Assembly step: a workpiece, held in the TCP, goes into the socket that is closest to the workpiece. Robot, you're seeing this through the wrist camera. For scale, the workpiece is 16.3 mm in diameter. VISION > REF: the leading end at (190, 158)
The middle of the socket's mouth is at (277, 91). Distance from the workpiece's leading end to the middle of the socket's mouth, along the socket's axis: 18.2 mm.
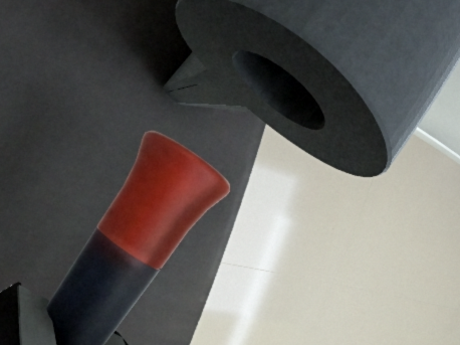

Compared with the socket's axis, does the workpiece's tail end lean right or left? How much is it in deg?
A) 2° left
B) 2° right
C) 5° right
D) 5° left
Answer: C

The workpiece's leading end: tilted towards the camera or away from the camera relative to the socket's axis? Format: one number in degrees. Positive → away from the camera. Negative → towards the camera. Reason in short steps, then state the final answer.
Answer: Leading end at (190, 158)
30 mm back along its center line: (86, 308)
If it were straight, that would be at (75, 299)
The difference has a component of 1.3 px towards the camera
At about 1.84 px/mm, that's 1.3 / 1.84 = 0.7 mm
Its tail end leans asin(0.7 / 30) = 1° that way, so its leading end points away from the camera
Answer: +1

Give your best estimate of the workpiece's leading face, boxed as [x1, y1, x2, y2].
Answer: [147, 128, 232, 187]

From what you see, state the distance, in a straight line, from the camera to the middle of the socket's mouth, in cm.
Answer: 7.5 cm

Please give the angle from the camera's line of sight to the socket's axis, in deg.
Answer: 70

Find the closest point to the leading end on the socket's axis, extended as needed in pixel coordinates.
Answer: (210, 174)

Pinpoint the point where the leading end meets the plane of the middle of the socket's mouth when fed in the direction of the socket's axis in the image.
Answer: (257, 75)
